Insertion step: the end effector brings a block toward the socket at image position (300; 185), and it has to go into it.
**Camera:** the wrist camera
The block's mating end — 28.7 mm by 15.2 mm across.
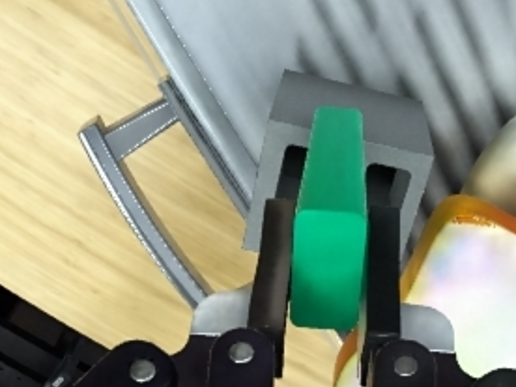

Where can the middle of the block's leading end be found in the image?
[335, 149]

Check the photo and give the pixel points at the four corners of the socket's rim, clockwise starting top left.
[286, 143], [331, 153], [313, 225], [270, 215]

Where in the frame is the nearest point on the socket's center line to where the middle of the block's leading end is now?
[298, 195]

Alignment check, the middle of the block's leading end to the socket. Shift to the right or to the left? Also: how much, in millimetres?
10.5 mm left

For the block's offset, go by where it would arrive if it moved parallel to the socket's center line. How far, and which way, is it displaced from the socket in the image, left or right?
10.5 mm right

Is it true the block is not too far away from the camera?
Yes

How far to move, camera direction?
19.1 mm away from the camera.

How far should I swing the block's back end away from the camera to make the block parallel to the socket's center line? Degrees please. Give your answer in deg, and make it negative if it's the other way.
7

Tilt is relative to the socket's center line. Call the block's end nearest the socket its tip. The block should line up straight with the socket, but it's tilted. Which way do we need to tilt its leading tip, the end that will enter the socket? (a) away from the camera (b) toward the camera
b

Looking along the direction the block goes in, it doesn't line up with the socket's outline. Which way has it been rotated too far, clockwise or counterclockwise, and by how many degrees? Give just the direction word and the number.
counterclockwise 9

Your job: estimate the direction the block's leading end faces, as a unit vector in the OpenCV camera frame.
[0.02, -0.26, 0.97]

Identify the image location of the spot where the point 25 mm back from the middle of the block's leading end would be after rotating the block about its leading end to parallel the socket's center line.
[333, 183]

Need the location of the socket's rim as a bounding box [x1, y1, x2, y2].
[270, 143, 331, 225]

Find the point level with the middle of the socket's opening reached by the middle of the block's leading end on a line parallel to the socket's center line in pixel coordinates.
[336, 139]

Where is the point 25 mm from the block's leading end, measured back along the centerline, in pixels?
[334, 173]
